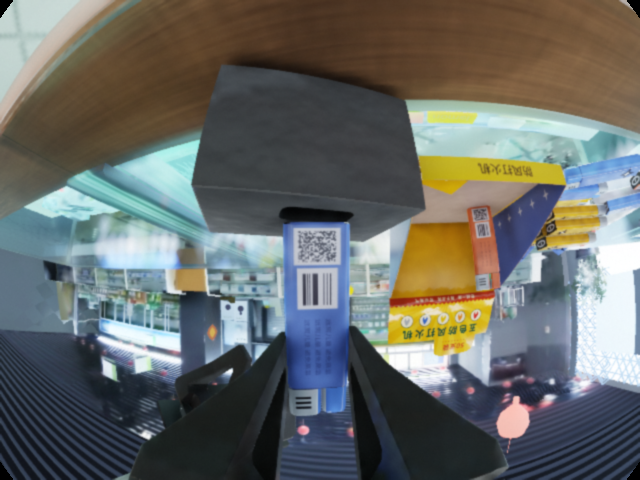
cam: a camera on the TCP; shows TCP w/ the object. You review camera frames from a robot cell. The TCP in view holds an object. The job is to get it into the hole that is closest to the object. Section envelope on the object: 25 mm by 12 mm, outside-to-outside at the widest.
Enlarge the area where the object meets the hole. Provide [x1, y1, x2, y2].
[130, 90, 520, 480]
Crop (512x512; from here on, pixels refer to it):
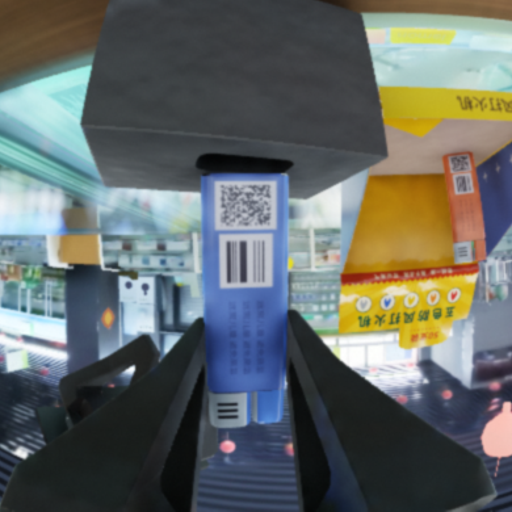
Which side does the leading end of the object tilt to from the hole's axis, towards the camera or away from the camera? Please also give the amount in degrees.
15° towards
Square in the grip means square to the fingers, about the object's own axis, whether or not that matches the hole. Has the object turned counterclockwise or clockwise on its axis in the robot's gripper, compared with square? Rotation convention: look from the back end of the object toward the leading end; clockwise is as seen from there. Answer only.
clockwise
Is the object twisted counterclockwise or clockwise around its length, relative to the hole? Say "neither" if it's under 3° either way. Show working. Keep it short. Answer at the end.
Across its leading end, its midline runs from (201, 174) to (286, 174)
Matched to the hole, that would run from (201, 174) to (284, 174)
So it's rolled about 11° counterclockwise
=> counterclockwise
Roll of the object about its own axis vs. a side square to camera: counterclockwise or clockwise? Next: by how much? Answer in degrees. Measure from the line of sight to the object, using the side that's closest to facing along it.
5° clockwise
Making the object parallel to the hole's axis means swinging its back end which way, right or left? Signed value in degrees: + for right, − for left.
0
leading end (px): (244, 174)
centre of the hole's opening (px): (244, 165)
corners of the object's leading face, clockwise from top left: (200, 173), (290, 173), (282, 175), (201, 175)
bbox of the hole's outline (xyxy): [192, 152, 298, 176]
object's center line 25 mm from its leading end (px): (244, 259)
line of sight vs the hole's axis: 71°
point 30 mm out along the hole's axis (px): (244, 268)
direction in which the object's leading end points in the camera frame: [-0.01, -1.00, -0.02]
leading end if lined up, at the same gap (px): (244, 174)
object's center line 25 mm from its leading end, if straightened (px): (244, 260)
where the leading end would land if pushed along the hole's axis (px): (244, 165)
